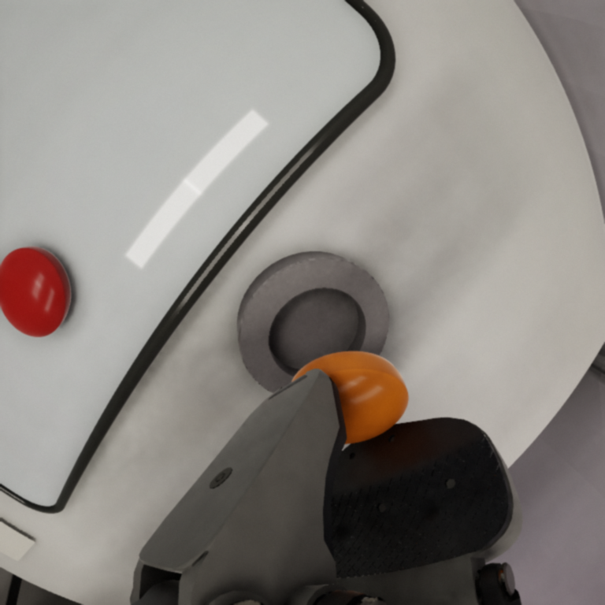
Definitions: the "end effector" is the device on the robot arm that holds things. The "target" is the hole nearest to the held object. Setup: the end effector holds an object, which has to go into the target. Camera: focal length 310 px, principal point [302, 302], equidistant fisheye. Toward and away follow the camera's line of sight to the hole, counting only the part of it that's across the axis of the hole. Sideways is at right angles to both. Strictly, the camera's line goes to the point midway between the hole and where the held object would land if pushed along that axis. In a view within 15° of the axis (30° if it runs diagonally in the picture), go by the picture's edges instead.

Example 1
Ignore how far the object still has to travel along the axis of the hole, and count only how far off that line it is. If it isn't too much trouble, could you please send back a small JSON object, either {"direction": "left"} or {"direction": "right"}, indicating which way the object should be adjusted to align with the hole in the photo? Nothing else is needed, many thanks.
{"direction": "right"}
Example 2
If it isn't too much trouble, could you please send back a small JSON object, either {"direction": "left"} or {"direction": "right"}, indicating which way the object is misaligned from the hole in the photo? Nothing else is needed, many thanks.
{"direction": "left"}
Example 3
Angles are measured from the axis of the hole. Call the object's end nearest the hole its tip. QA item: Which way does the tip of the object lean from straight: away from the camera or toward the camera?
The tip leans 5.9° toward the camera.
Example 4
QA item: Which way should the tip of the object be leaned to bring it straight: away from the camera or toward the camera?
The tip should be leaned 5.9° away from the camera.
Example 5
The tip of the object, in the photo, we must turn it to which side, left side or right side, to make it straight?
left
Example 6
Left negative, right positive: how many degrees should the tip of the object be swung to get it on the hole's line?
-18.9°
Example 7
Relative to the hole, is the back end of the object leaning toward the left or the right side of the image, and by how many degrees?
Toward the left side, 18.9 degrees
